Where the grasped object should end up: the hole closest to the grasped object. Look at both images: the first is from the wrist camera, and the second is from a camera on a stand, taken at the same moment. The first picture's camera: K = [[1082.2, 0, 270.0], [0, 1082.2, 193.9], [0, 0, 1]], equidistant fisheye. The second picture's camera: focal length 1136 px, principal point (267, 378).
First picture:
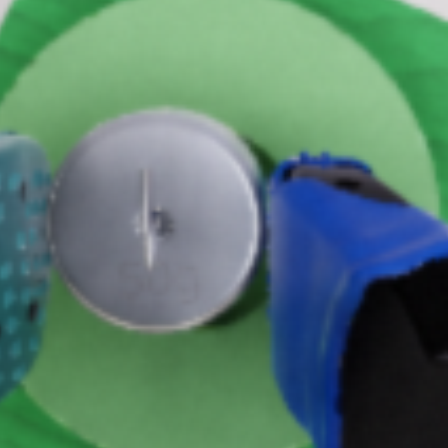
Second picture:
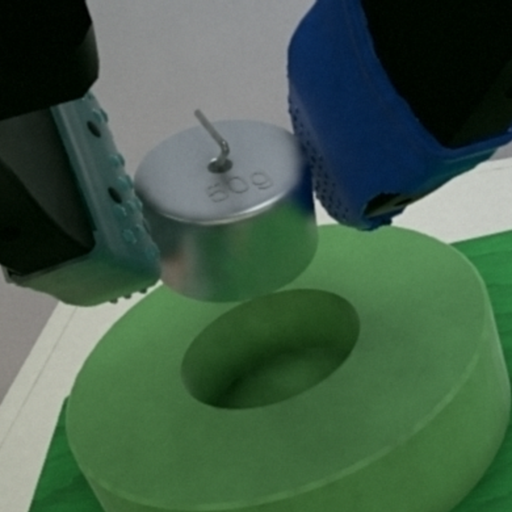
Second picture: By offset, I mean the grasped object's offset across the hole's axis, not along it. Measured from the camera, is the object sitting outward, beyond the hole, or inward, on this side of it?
Outward
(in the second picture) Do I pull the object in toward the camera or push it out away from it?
Pull it in toward the camera, 1.5 mm.
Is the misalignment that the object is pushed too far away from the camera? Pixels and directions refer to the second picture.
Yes
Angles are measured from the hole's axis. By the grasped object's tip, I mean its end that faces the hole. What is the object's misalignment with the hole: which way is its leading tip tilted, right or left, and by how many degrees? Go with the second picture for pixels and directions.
Left, 9 degrees
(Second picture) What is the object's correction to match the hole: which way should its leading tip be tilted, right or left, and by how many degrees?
Right, 9 degrees
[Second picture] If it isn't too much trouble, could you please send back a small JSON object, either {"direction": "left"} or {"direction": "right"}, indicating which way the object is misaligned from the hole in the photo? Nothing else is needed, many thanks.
{"direction": "right"}
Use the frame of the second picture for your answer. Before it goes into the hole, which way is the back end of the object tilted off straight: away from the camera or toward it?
The back end is tilted 9° toward the camera.
